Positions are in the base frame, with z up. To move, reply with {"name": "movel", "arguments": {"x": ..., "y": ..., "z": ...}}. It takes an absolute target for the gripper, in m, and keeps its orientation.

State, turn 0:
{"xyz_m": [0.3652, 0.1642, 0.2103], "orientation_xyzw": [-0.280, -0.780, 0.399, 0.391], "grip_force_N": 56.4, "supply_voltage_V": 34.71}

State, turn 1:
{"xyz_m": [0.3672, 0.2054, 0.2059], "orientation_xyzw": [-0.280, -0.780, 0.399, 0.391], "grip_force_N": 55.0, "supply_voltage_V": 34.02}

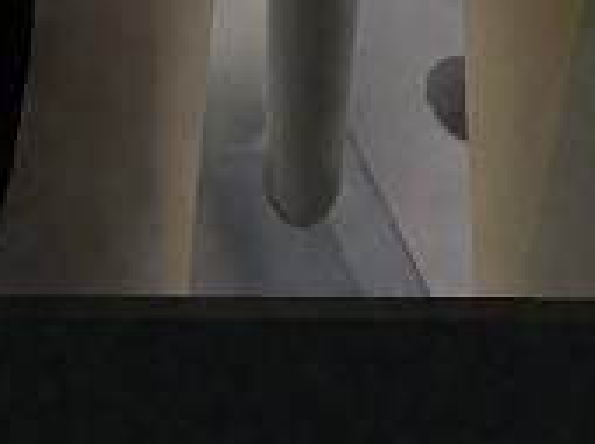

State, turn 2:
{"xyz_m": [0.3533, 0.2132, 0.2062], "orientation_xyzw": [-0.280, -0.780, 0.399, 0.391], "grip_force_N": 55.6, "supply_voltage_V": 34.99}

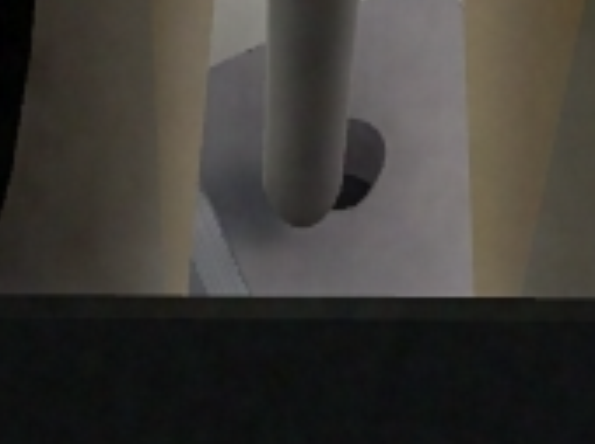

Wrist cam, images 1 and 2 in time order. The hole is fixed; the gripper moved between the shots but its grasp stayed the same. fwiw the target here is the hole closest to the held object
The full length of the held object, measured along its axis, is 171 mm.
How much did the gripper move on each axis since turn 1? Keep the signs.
[-0.0139, 0.0078, 0.0003]
